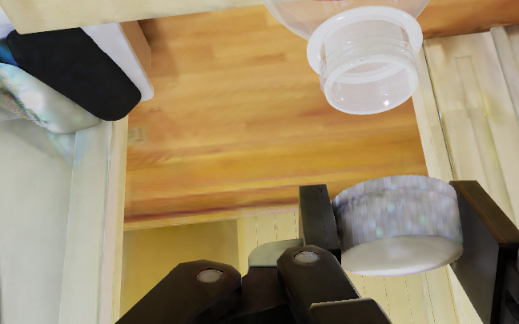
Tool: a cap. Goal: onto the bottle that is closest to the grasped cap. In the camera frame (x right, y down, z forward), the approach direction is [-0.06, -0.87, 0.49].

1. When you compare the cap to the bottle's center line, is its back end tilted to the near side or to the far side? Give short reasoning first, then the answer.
Leading end at (392, 201)
10 mm back along its center line: (397, 239)
If it were straight, that would be at (398, 239)
The difference has a component of 0.6 px to the far side
At about 1.61 px/mm, that's 0.6 / 1.61 = 0.4 mm
Its back end leans asin(0.4 / 10) = 2° that way, so its leading end points to the near side
Answer: Far side
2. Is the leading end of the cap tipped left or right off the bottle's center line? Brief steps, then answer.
Leading end at (392, 201)
10 mm back along its center line: (397, 239)
If it were straight, that would be at (398, 239)
The difference has a component of 1.4 px left
At about 4.27 px/mm, that's 1.4 / 4.27 = 0.3 mm
Its back end leans asin(0.3 / 10) = 2° that way, so its leading end points right
Answer: Right
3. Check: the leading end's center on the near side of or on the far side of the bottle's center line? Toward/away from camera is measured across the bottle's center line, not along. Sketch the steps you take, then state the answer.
Leading end at (392, 201), bottle at (371, 88)
Gap along the axis ≈ 33.2 mm
Pushed straight on, it lands at (373, 91)
Its miss has a component of 3.3 px to the far side
Scale that way ≈ 2.15 px/mm
Offset = 3.3 / 2.15 = 1.5 mm
Answer: Far side
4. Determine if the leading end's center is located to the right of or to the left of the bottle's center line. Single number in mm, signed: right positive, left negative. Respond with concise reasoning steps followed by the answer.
Leading end at (392, 201), bottle at (371, 88)
Gap along the axis ≈ 33.2 mm
Pushed straight on, it lands at (373, 91)
Its miss has a component of 1.5 px right
Scale that way ≈ 3.78 px/mm
Offset = 1.5 / 3.78 = 0.4 mm
Answer: 0.4
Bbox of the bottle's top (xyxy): [324, 59, 418, 114]
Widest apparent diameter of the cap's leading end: 126 px
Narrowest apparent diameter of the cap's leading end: 49 px
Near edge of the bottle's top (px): (366, 60)
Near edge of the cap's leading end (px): (387, 174)
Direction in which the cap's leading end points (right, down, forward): [-0.04, -0.89, 0.46]
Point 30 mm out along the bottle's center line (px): (388, 187)
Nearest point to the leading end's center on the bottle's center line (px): (390, 199)
